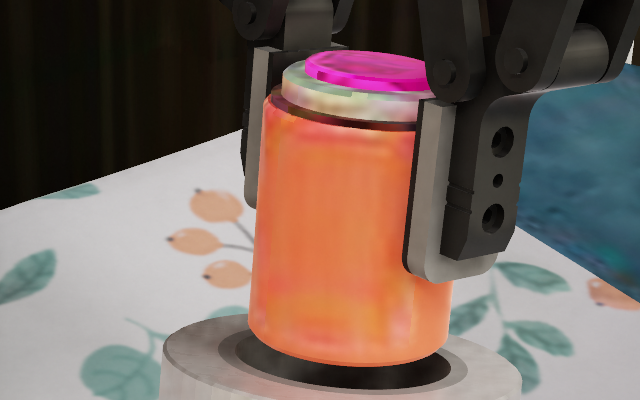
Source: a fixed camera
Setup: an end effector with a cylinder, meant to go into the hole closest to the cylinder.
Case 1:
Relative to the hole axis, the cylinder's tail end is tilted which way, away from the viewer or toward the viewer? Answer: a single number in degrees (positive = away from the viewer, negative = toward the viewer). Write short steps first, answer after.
If it were straight, the cylinder would be seen about 76° from end-on
It's seen about 70° from end-on
Its tail end leans 76 - 70 = 6° toward the viewer, so its leading end points away from the viewer
Answer: -6

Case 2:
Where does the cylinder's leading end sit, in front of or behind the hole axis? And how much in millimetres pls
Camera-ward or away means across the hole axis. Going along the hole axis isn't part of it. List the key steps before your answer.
Leading end at (347, 331), hole at (342, 357)
Gap along the axis ≈ 6.0 mm
Pushed straight in, it lands at (345, 357)
Its miss has a component of 0.3 px away from the viewer
Scale that way ≈ 1.2 px/mm
Offset = 0.3 / 1.2 = 0.2 mm
Answer: 0.2 mm behind
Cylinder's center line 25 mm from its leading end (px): (357, 222)
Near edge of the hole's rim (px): (339, 388)
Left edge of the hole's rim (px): (233, 346)
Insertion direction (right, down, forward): [-0.09, 0.98, 0.18]
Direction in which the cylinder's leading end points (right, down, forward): [-0.08, 0.96, 0.28]
